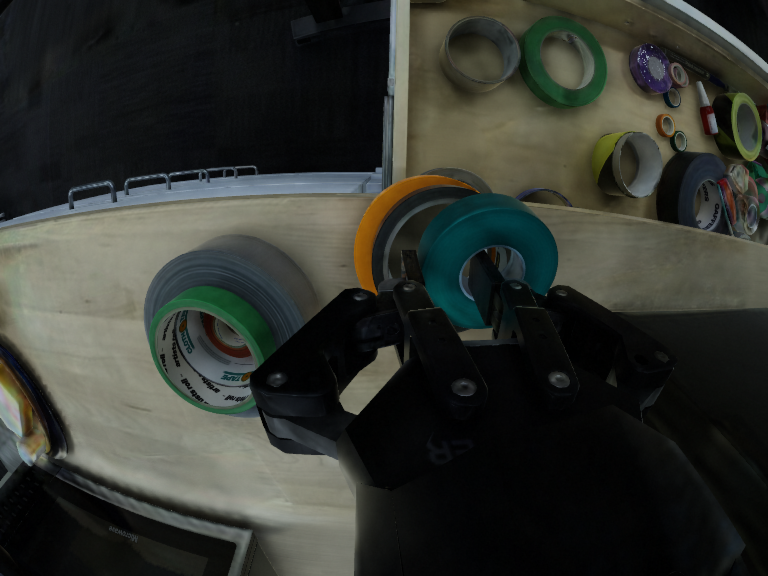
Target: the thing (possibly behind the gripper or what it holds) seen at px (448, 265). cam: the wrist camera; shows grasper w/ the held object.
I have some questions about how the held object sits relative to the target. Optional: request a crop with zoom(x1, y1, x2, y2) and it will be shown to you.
zoom(250, 30, 580, 360)
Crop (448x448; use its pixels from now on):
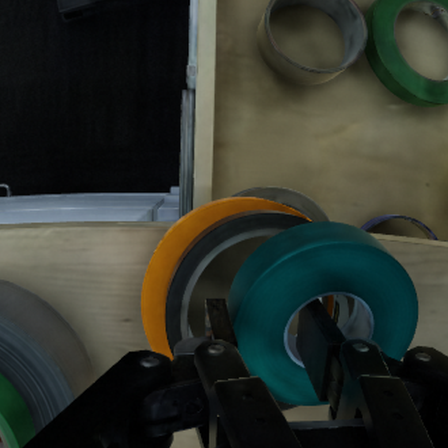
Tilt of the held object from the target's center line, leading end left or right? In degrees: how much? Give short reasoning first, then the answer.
Leading end at (316, 305)
10 mm back along its center line: (323, 319)
If it were straight, that would be at (323, 312)
The difference has a component of 0.5 px right
At about 2.46 px/mm, that's 0.5 / 2.46 = 0.2 mm
Its back end leans asin(0.2 / 10) = 1° that way, so its leading end points left
Answer: Left, 1°
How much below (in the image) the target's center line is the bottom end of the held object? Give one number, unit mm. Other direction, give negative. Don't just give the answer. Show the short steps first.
Leading end at (316, 305), target at (269, 319)
Gap along the axis ≈ 21.9 mm
Pushed straight in, it lands at (303, 292)
Its miss has a component of 26.9 px toward the top of the picture
Scale that way ≈ 2.17 px/mm
Offset = 26.9 / 2.17 = 12.4 mm
Answer: -12.4
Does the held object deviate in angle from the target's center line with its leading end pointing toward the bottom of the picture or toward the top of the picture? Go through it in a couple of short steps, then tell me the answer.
Leading end at (316, 305)
10 mm back along its center line: (323, 319)
If it were straight, that would be at (323, 312)
The difference has a component of 6.6 px toward the bottom of the picture
At about 2.52 px/mm, that's 6.6 / 2.52 = 2.6 mm
Its back end leans asin(2.6 / 10) = 15° that way, so its leading end points toward the top of the picture
Answer: Up
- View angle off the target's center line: 20°
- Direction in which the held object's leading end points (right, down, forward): [-0.02, -0.59, 0.81]
